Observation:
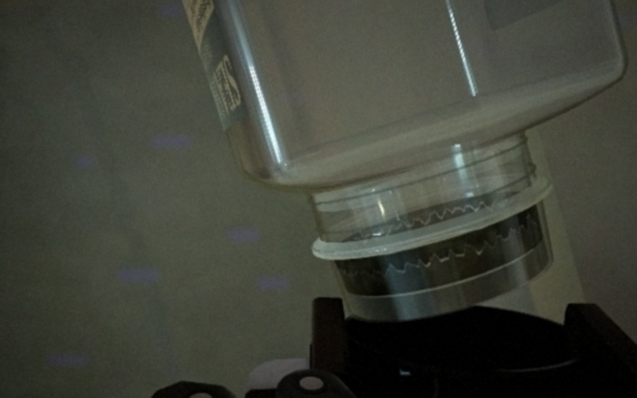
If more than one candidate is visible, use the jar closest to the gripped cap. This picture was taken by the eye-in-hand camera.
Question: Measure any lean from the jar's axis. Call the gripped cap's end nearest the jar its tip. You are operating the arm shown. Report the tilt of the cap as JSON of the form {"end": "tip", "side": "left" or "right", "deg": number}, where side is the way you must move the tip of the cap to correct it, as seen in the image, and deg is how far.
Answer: {"end": "tip", "side": "left", "deg": 18}
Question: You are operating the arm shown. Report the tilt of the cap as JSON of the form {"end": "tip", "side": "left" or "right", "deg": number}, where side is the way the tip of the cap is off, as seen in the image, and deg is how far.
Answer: {"end": "tip", "side": "right", "deg": 18}
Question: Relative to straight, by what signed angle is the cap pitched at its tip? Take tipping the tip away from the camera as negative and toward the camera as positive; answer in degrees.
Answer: -3°
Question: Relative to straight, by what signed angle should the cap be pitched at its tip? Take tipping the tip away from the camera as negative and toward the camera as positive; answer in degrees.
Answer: +3°
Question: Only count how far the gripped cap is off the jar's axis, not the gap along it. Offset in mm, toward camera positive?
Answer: 7 mm
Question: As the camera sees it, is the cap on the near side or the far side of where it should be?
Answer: the near side
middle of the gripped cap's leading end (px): [461, 331]
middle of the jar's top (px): [447, 281]
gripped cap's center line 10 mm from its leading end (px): [459, 374]
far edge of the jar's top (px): [440, 258]
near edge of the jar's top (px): [456, 312]
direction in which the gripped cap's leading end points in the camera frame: [0.03, -1.00, -0.09]
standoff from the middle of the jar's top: 1.0 cm
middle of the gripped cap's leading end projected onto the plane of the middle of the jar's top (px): [449, 289]
